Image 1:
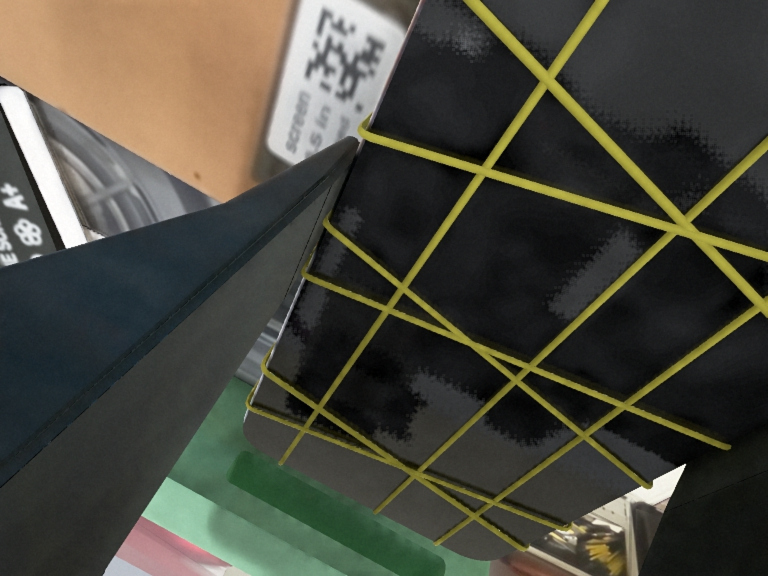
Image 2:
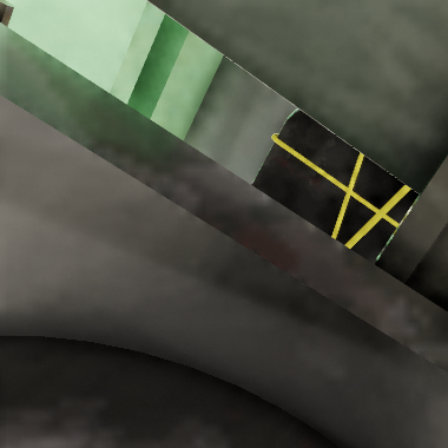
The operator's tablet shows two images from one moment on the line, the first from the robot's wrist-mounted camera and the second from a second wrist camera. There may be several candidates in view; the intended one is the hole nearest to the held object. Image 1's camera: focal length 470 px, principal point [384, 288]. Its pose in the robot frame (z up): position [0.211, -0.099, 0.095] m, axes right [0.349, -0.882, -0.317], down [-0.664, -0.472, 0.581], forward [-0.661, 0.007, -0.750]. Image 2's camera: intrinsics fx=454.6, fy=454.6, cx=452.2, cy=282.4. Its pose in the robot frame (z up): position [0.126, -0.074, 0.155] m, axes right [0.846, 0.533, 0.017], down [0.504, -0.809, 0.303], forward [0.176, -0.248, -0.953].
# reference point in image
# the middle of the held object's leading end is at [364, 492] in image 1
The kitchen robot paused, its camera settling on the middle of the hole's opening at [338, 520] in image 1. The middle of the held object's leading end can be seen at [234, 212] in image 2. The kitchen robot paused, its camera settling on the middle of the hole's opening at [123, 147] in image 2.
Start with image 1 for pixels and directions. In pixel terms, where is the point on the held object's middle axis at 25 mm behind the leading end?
[403, 452]

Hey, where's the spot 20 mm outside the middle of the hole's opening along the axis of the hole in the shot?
[359, 498]

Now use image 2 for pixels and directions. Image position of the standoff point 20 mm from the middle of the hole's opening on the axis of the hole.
[195, 190]

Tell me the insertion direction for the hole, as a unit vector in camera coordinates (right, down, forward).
[-0.83, -0.52, -0.18]

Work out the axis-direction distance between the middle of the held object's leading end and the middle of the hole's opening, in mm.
32.2

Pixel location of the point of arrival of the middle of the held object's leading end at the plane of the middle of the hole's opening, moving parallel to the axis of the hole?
[116, 141]

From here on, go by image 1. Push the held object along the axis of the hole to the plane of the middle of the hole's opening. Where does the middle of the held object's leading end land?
[329, 529]

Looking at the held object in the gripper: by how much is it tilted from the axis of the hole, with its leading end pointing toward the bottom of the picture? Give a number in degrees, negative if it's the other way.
1

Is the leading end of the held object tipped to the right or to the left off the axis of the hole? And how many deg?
1° left

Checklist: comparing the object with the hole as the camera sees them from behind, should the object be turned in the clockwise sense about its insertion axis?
Yes

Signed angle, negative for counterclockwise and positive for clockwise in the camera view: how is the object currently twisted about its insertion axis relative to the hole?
-2°

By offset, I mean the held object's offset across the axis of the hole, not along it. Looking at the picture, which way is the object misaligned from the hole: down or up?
Down

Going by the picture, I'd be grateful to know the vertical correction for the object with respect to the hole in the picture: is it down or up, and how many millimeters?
Up, 2.8 mm
